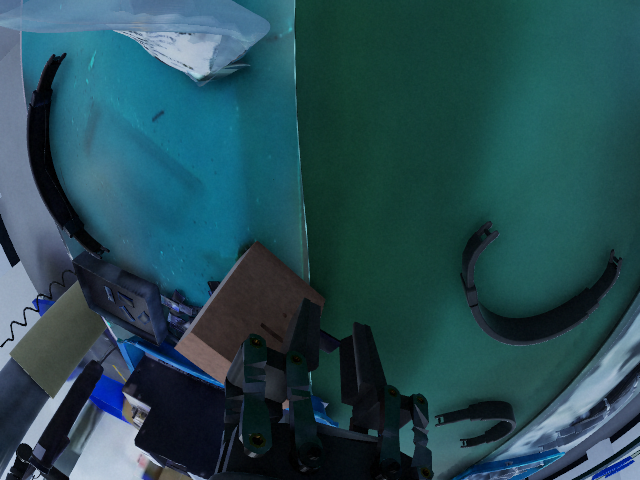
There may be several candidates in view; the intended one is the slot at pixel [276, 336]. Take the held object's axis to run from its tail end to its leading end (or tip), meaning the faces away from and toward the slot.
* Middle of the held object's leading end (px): [313, 344]
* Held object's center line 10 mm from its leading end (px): [321, 337]
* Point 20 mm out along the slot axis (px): [292, 325]
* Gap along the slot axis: 19.7 mm
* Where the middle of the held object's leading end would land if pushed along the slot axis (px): [296, 353]

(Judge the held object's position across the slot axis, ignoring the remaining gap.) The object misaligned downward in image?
Yes

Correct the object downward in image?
No

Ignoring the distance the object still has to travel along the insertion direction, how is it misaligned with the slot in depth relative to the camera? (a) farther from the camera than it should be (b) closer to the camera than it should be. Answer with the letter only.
a

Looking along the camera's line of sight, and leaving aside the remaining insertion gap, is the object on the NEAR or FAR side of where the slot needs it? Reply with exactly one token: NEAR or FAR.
FAR

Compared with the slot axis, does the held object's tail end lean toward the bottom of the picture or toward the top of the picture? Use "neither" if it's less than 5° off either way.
Up

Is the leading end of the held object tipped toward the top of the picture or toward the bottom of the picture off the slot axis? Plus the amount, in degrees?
8.6° down

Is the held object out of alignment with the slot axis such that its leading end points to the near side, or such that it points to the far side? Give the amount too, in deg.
0.4° to the far side
